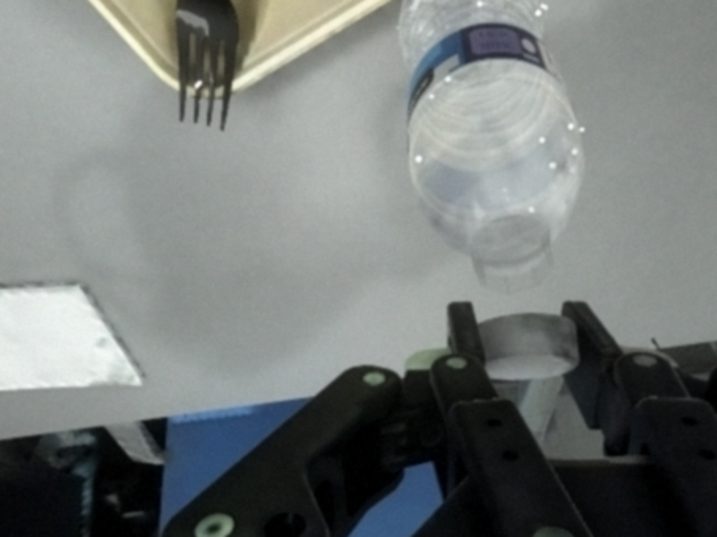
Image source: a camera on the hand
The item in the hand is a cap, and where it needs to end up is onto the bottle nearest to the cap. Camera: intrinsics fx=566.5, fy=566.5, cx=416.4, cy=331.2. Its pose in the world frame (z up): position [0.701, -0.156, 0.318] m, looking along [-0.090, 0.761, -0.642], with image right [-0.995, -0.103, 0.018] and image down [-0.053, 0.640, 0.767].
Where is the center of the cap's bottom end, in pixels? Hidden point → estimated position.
(521, 328)
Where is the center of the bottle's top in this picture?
(514, 266)
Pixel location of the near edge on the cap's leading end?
(515, 312)
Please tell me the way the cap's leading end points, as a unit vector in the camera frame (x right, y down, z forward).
[-0.02, -0.96, 0.29]
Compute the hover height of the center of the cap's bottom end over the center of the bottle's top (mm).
20.2 mm
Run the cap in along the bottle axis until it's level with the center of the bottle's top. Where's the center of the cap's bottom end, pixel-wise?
(512, 277)
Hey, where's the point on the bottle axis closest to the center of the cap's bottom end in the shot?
(523, 317)
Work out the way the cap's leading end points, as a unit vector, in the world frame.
[0.04, -0.39, -0.92]
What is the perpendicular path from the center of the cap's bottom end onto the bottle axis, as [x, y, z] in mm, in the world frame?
[0.6, -4.6, 0.0]
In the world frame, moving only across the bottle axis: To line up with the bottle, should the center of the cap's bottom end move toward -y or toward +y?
-y
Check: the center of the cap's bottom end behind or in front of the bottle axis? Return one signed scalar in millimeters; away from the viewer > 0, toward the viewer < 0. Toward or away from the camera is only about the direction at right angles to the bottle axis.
4.5
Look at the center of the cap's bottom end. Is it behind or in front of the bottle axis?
Behind
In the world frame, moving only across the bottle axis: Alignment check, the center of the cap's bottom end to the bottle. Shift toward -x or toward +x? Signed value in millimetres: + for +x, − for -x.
0.6
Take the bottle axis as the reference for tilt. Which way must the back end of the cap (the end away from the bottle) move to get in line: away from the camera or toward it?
Toward it
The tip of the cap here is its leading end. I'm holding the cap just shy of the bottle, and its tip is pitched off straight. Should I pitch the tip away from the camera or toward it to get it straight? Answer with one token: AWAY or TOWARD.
AWAY
